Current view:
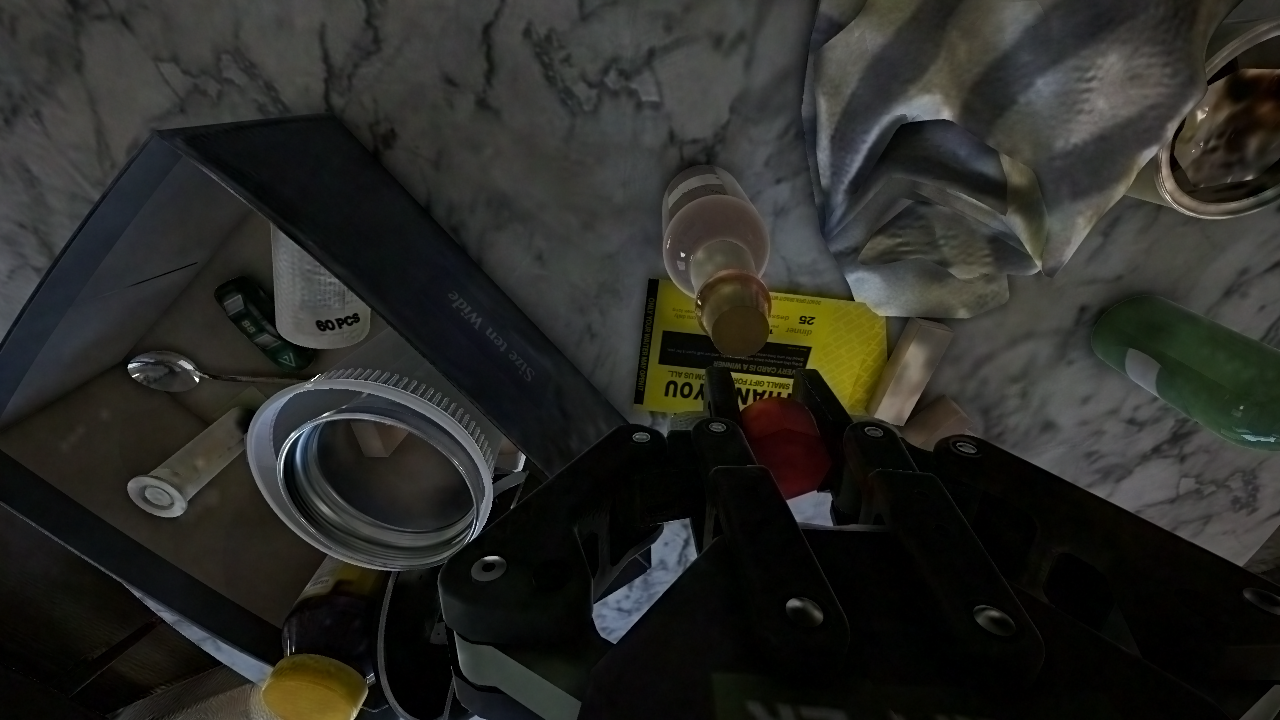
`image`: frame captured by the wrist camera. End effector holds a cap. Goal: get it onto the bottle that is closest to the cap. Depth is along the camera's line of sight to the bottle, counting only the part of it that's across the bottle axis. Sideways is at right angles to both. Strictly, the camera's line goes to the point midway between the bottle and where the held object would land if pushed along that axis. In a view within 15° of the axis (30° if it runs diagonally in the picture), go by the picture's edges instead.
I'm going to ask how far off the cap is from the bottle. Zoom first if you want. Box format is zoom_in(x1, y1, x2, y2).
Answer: zoom_in(650, 320, 890, 560)
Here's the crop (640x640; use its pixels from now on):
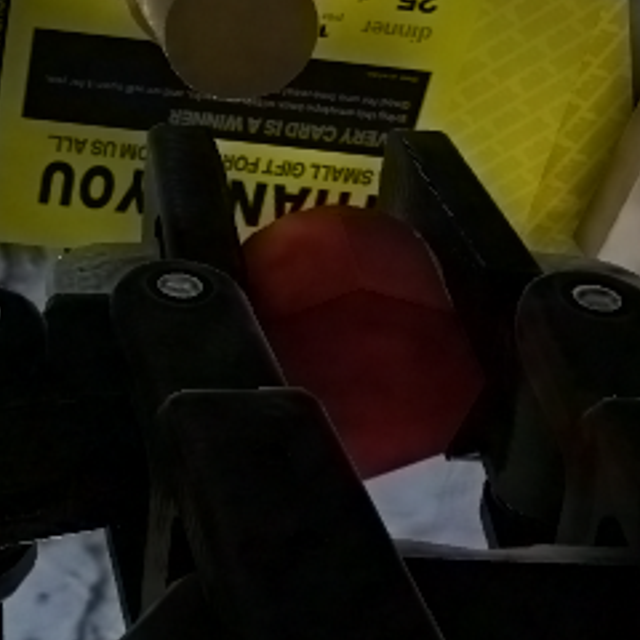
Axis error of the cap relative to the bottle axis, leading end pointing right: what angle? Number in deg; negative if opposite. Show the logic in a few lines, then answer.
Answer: Leading end at [328, 299]
10 mm back along its center line: [347, 360]
If it were straight, that would be at [347, 360]
The difference has a component of 0.5 px right
At about 10.37 px/mm, that's 0.5 / 10.37 = 0.0 mm
Its tail end leans asin(0.0 / 10) = 0° that way
Answer: 0
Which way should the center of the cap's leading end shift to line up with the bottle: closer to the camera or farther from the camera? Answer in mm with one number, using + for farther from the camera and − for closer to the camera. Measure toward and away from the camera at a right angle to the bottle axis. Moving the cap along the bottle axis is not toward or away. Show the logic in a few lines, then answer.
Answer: Leading end at [328, 299], bottle at [241, 33]
Gap along the axis ≈ 29.1 mm
Pushed straight on, it lands at [284, 156]
Its miss has a component of 129.9 px farther from the camera
Scale that way ≈ 7.22 px/mm
Offset = 129.9 / 7.22 = 18.0 mm
Answer: -18.0
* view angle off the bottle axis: 27°
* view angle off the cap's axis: 38°
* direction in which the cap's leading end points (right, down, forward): [0.04, -0.48, 0.88]
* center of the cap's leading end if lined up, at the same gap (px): [279, 162]
